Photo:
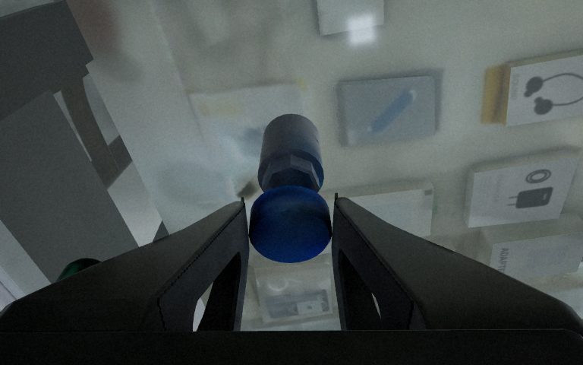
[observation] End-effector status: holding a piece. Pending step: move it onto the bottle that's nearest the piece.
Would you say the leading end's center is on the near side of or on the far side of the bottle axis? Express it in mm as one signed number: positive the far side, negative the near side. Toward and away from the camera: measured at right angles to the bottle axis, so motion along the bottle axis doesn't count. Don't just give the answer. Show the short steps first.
Leading end at x=289, y=215, bottle at x=290, y=188
Gap along the axis ≈ 15.4 mm
Pushed straight on, it lands at x=290, y=188
Its miss has a component of 0.1 px to the far side
Scale that way ≈ 2.28 px/mm
Offset = 0.1 / 2.28 = 0.0 mm
Answer: 0.0
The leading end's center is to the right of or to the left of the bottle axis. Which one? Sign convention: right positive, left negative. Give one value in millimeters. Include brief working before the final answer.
Leading end at x=289, y=215, bottle at x=290, y=188
Gap along the axis ≈ 15.4 mm
Pushed straight on, it lands at x=290, y=188
Its miss has a component of 0.5 px left
Scale that way ≈ 2.77 px/mm
Offset = 0.5 / 2.77 = 0.2 mm
Answer: -0.2
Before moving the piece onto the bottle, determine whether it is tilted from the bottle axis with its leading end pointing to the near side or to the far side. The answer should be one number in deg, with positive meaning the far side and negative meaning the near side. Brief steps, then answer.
Leading end at x=289, y=215
10 mm back along its center line: x=290, y=238
If it were straight, that would be at x=289, y=236
The difference has a component of 2.6 px to the far side
At about 2.46 px/mm, that's 2.6 / 2.46 = 1.1 mm
Its rear end leans asin(1.1 / 10) = 6° that way, so its leading end points to the near side
Answer: -6
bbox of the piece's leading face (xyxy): [250, 185, 329, 242]
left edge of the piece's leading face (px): x=250, y=216
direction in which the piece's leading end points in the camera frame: [-0.02, -0.64, 0.77]
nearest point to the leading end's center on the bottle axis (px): x=290, y=215
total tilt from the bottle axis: 6 degrees
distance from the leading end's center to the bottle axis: 0.2 mm
